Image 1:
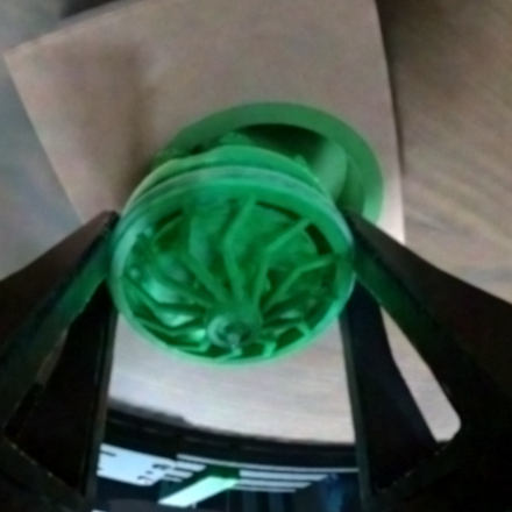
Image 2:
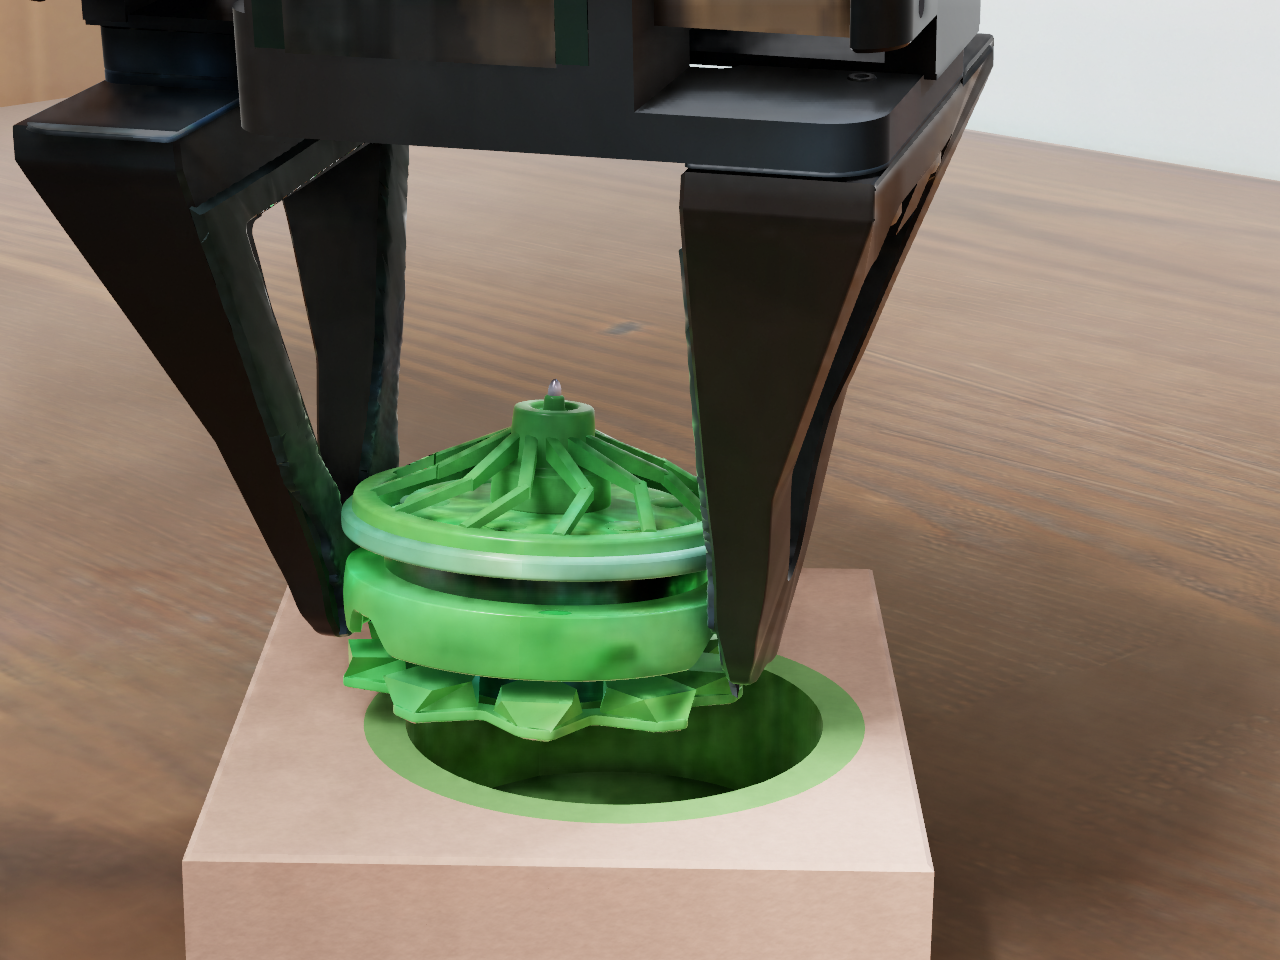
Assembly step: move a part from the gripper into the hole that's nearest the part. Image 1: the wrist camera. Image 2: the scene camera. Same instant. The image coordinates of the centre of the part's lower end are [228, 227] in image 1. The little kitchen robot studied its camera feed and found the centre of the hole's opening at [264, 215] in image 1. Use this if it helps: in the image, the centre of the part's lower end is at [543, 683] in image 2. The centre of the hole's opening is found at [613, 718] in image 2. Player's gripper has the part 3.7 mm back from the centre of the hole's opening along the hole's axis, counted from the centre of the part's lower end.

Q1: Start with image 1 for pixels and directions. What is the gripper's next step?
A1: Tilt the part's tail end 6° away from the camera, pivoting on its leading end. Move the part 9.2 mm right. Then slide it straight in.
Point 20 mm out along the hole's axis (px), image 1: [273, 270]
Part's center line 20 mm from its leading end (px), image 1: [230, 278]
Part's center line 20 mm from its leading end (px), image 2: [549, 527]
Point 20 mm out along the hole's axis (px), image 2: [615, 566]
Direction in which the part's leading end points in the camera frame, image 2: [-0.04, 0.98, 0.21]
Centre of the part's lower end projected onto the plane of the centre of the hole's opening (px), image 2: [543, 710]
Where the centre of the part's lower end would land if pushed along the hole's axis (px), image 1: [228, 217]
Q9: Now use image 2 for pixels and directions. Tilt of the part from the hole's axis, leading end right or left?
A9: Left
